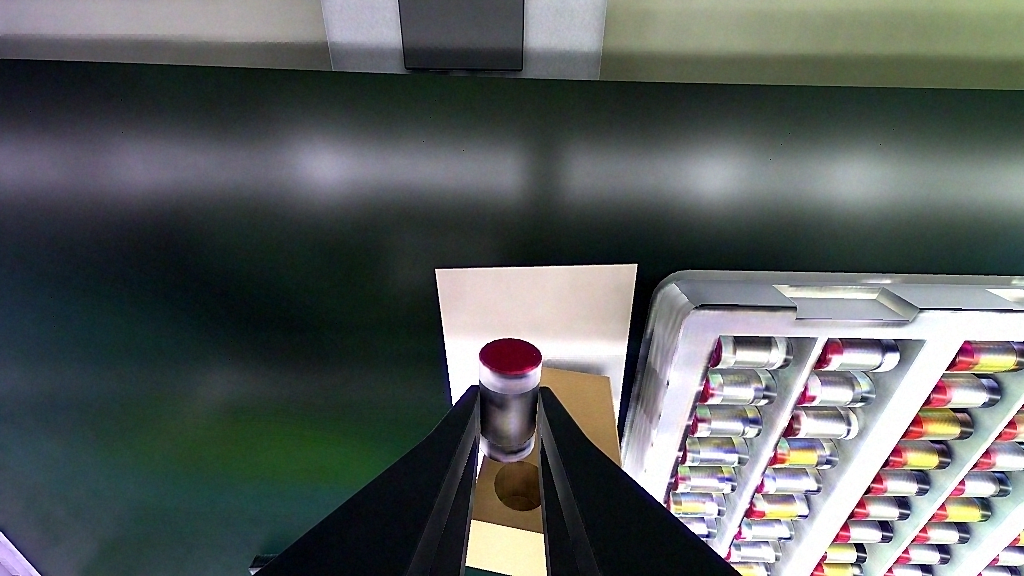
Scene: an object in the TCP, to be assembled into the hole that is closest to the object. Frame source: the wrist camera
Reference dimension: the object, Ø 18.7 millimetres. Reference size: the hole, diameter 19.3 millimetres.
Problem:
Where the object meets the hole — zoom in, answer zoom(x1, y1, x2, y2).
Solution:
zoom(360, 296, 640, 576)
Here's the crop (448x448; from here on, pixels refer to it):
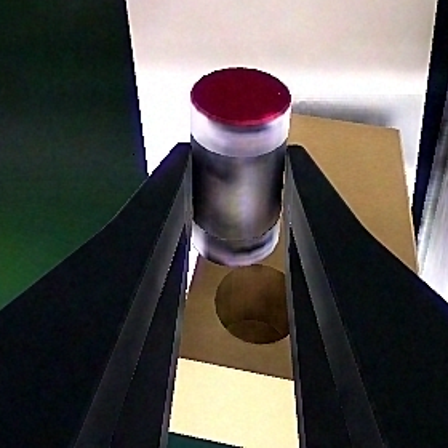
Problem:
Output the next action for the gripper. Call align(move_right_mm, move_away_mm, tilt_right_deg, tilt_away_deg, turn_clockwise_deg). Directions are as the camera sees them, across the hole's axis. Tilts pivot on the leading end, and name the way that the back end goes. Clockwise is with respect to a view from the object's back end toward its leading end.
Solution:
align(6.6, 0.4, 1, -3, 0)
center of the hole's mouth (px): (258, 301)
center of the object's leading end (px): (233, 230)
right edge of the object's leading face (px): (279, 235)
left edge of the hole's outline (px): (214, 296)
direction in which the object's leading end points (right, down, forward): [-0.05, 0.92, 0.39]
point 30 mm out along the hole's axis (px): (269, 201)
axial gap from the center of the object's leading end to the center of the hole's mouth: 21 mm
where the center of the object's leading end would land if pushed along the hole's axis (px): (228, 299)
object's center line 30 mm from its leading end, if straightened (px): (242, 114)
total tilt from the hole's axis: 3°
